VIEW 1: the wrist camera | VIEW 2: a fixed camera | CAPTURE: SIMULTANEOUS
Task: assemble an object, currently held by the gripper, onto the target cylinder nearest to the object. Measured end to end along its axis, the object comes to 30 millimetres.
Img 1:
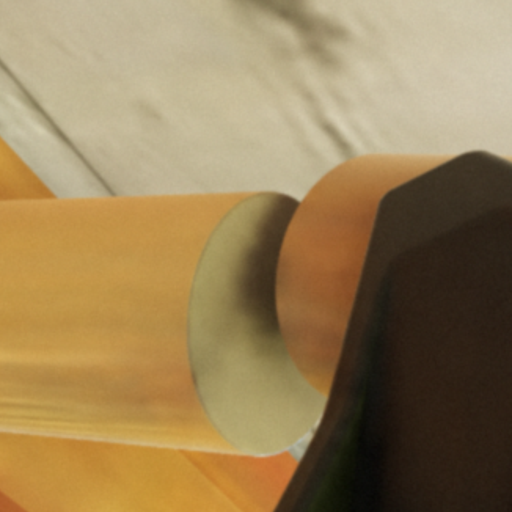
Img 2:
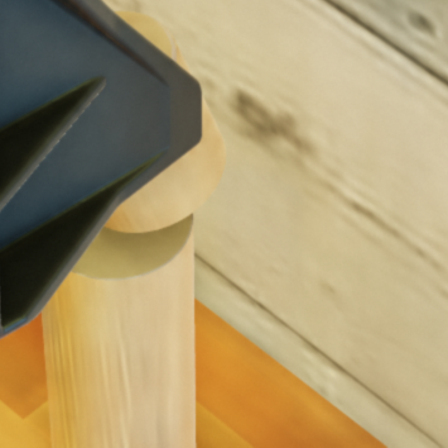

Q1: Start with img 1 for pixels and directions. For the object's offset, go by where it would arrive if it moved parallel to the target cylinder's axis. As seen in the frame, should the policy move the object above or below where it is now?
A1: Below
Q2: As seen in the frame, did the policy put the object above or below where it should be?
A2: Above
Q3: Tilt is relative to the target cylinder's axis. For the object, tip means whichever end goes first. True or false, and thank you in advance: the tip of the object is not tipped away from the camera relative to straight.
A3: False
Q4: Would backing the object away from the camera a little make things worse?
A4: Yes
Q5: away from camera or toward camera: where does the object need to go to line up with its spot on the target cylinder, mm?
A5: toward camera, 6.5 mm
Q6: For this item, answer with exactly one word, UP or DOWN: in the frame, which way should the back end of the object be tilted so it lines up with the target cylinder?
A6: UP
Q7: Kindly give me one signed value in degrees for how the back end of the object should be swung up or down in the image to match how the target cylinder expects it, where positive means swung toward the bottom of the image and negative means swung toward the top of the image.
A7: -5.1°
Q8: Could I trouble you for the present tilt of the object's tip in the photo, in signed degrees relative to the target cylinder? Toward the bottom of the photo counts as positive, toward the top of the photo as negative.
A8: -5.1°
